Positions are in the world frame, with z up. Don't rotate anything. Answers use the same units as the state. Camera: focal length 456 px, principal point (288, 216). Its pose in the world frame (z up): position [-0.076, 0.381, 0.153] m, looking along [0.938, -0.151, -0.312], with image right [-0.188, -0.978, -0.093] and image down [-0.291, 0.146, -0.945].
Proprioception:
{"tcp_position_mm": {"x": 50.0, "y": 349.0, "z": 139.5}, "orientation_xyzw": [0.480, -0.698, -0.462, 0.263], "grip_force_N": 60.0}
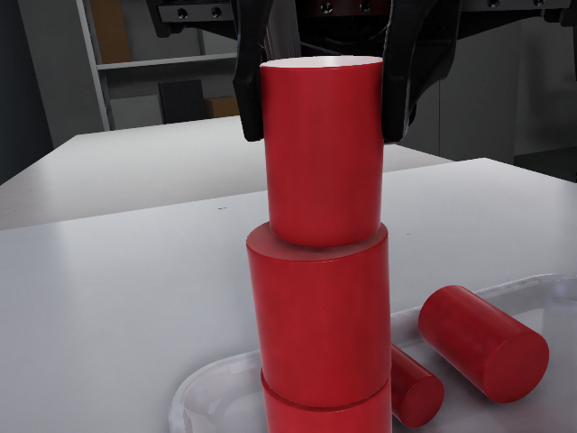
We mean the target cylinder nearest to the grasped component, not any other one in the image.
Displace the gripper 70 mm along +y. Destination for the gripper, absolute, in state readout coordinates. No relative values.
{"x": 50.0, "y": 419.0, "z": 139.5}

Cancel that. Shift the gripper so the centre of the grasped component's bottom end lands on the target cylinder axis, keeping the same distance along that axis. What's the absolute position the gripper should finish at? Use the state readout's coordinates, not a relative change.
{"x": 49.5, "y": 352.1, "z": 139.5}

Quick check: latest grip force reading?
60.0 N
